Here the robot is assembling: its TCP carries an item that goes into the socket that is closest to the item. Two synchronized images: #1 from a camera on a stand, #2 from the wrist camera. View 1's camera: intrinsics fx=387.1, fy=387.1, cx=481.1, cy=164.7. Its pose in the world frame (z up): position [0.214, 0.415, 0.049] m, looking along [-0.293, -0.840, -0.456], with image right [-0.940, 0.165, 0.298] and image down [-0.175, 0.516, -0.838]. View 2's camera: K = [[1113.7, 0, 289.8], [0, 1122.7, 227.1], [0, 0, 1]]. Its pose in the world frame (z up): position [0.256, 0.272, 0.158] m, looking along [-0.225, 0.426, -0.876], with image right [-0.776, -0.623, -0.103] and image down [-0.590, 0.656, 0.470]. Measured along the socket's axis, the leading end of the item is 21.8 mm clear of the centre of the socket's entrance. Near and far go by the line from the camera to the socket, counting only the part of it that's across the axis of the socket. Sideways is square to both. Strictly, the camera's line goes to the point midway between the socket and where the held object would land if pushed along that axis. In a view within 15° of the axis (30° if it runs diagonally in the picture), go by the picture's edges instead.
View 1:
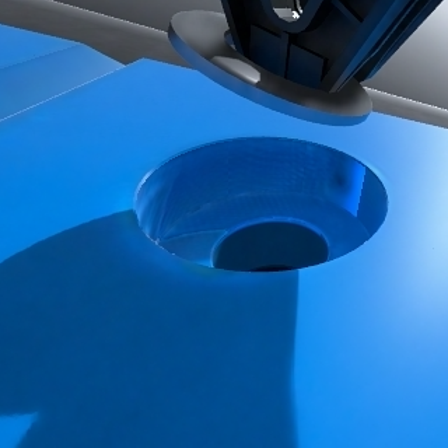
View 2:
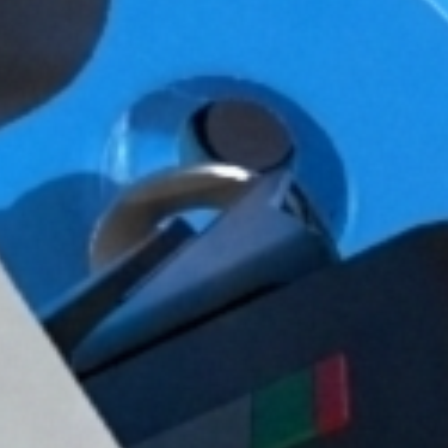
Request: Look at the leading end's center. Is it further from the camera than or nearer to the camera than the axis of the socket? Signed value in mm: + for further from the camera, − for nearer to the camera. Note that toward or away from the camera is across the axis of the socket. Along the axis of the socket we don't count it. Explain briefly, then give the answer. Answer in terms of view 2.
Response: View 2: leading end at (197, 252), socket at (221, 195)
View 1: leading end at (281, 75), socket at (278, 190)
Let g be the gap along the axis, d the offset away from view 2's camera, and s the offset to the right in view 2
s ≈ -0.6 mm
In view 2 it looks 8.6 mm out along the axis: 0.47 g + 0.88 d = 8.6
In view 1 it looks 18.7 mm out along the axis: 0.81 g - 0.58 d + 0.08 s = 18.7
Solving: g = 21.8 mm, d = -1.9 mm
So: -1.9

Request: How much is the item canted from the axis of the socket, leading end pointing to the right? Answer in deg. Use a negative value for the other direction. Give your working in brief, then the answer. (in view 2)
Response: Leading end at (197, 252)
10 mm back along its center line: (205, 294)
If it were straight, that would be at (184, 288)
The difference has a component of 21.9 px to the right
At about 7.49 px/mm, that's 21.9 / 7.49 = 2.9 mm
Its rear end leans asin(2.9 / 10) = 17° that way, so its leading end points to the left
So: -17
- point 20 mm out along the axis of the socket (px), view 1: (286, 91)
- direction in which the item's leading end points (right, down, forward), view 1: [-0.53, 0.80, 0.28]
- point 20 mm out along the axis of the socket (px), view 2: (200, 258)
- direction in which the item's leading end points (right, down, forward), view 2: [-0.17, -0.55, 0.81]
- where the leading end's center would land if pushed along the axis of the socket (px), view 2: (221, 184)
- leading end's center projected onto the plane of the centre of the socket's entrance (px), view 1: (273, 184)

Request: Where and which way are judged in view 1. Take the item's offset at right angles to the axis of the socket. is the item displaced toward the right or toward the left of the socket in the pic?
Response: toward the left

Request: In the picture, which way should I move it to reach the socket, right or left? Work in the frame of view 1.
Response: right

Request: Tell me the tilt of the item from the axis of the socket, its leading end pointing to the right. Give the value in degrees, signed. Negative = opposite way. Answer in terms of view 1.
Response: -17

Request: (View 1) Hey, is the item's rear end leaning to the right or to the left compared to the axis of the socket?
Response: right
